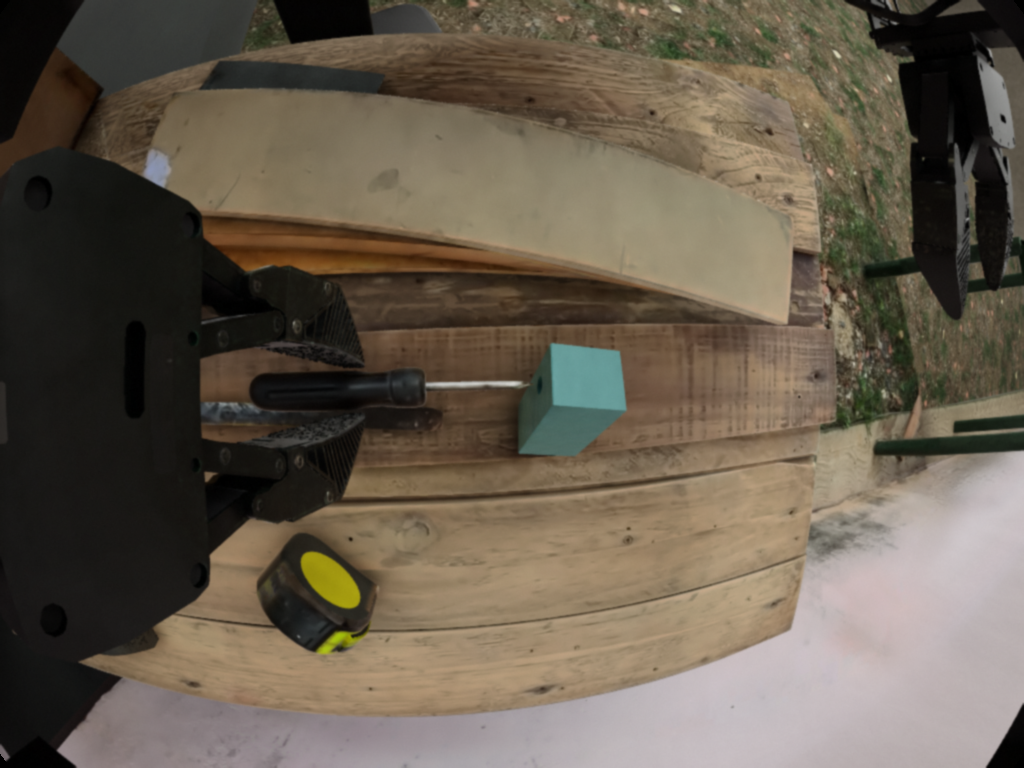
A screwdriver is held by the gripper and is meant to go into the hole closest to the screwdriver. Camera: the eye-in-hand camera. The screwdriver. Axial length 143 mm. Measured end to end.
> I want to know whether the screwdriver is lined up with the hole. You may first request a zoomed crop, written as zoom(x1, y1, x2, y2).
zoom(470, 330, 570, 430)
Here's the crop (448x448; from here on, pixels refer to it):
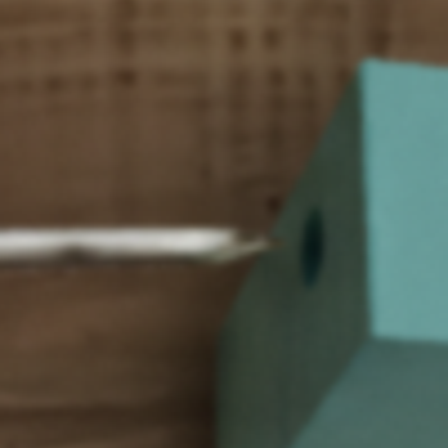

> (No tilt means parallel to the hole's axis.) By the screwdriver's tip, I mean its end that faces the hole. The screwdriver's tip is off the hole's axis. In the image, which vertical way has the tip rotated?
Up

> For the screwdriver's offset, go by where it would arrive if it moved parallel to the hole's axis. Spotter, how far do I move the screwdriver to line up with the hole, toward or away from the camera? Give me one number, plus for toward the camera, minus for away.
+5.0 mm

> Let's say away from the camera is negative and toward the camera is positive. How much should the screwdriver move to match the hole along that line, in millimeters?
+5.0 mm
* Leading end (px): (284, 243)
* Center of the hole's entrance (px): (312, 247)
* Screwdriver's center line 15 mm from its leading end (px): (148, 246)
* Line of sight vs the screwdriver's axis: 78 degrees
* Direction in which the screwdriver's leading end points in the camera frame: [0.99, -0.02, 0.16]
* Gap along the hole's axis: 2.0 mm
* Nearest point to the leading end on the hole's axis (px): (294, 245)
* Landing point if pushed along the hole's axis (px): (302, 245)
